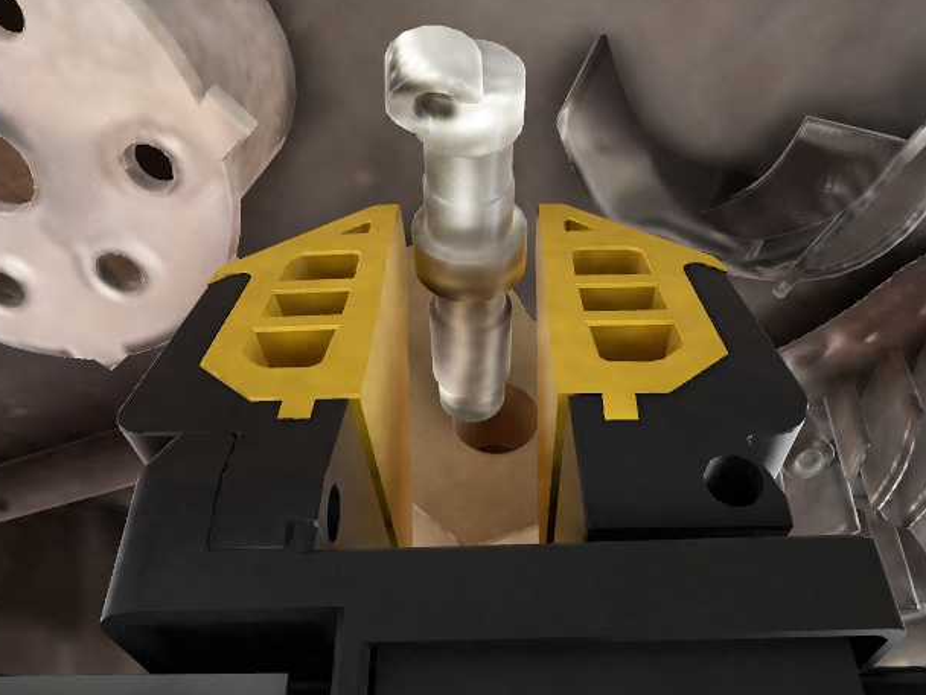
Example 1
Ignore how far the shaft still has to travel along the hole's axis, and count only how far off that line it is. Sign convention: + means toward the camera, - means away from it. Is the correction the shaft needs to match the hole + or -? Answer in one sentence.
The correction is +.

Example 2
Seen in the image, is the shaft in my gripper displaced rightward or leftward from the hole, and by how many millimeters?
Leftward, 5.1 mm

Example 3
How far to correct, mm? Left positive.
-5.1 mm
